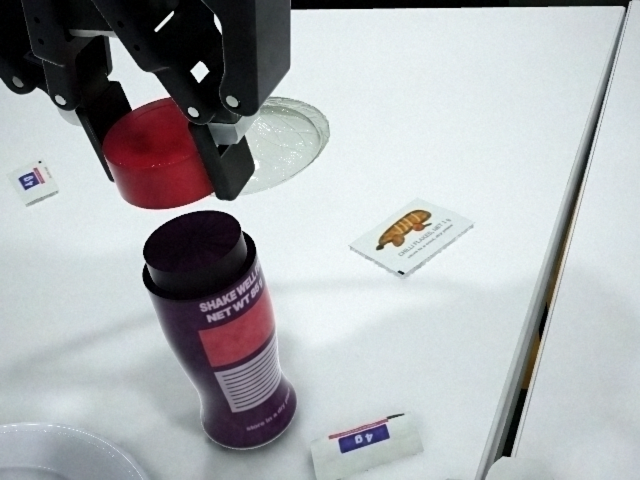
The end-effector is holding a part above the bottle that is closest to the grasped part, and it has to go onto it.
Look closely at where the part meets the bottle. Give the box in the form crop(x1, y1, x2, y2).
crop(70, 100, 300, 330)
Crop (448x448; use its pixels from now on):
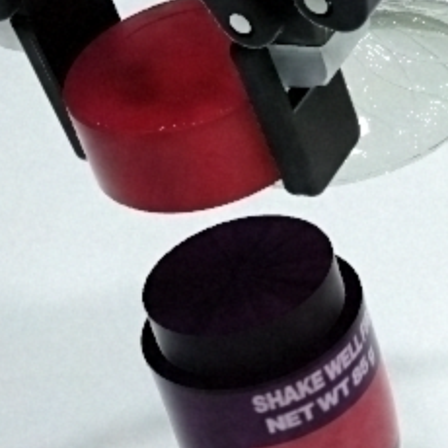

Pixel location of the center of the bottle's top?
[237, 272]

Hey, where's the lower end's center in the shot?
[211, 137]

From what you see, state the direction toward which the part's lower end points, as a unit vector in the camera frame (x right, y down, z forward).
[0.19, 0.75, 0.63]

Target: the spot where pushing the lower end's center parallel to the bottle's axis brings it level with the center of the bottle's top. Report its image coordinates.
[253, 263]

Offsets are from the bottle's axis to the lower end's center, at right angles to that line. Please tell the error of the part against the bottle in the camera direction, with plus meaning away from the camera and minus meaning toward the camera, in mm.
+1.4 mm

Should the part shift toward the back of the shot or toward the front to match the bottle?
Toward the front

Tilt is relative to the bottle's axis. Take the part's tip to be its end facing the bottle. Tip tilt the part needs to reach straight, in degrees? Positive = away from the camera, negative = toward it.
-3°

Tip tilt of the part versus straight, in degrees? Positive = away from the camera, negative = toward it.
+3°

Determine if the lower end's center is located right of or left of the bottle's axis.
Right

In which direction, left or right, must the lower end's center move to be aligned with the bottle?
Left

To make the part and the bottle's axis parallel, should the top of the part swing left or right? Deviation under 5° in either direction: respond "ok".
ok
